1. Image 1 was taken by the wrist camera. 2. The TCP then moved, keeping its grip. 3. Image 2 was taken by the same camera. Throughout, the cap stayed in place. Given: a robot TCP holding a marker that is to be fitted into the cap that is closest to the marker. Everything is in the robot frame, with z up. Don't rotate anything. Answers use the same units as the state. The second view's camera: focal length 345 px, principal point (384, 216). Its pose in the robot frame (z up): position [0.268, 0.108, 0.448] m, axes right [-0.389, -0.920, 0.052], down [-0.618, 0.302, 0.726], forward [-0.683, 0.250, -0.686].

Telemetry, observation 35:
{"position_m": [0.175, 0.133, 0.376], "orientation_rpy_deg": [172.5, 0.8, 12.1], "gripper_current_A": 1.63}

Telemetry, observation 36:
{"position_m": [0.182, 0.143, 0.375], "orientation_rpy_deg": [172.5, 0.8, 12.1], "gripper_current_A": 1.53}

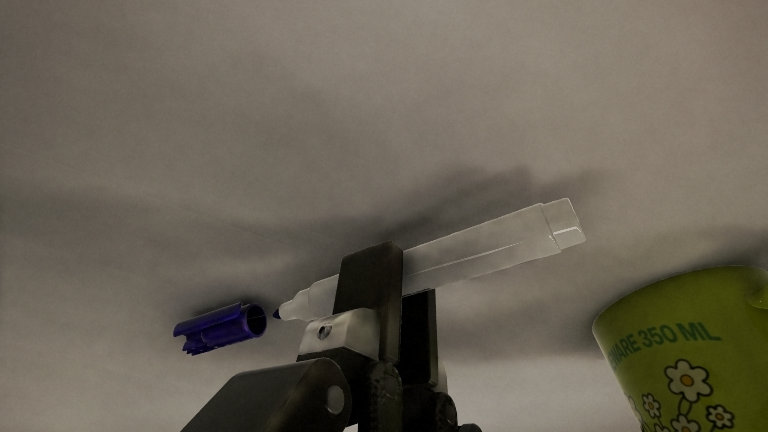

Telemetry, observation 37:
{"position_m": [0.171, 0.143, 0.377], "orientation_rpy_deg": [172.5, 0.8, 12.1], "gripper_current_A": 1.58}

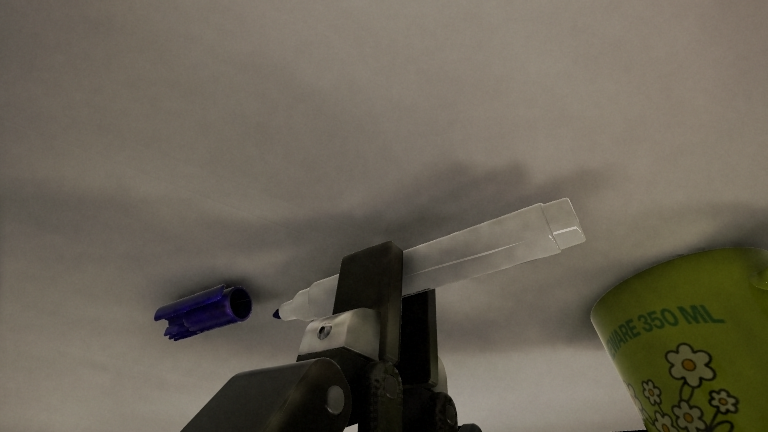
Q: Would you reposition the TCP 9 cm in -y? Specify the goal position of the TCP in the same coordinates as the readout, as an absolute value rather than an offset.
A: [0.171, 0.053, 0.377]
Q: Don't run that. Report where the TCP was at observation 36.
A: [0.182, 0.143, 0.375]
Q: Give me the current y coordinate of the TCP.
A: 0.143
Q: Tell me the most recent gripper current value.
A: 1.58 A
